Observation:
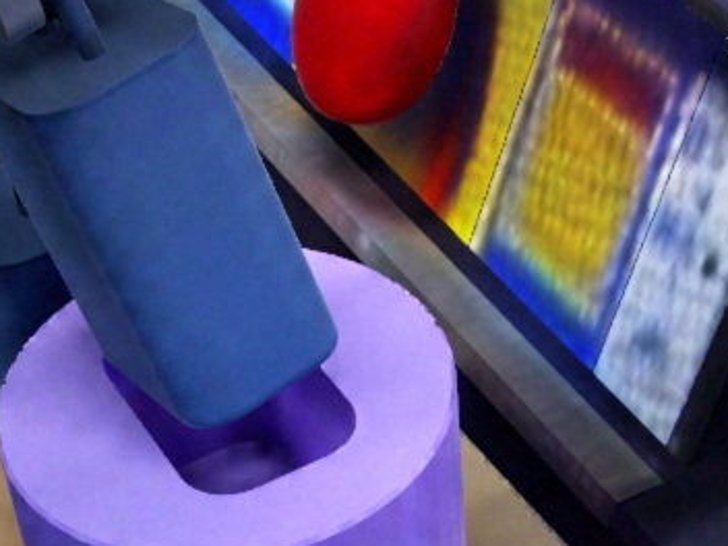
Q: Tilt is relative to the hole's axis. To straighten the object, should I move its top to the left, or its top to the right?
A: Top to the right
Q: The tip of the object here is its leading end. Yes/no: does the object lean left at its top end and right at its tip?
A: yes
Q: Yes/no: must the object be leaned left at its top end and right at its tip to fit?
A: no
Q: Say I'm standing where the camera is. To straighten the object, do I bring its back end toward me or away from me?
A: Toward
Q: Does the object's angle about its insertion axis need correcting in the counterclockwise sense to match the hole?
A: No.
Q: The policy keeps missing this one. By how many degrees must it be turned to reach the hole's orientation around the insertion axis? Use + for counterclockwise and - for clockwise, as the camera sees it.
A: -4°
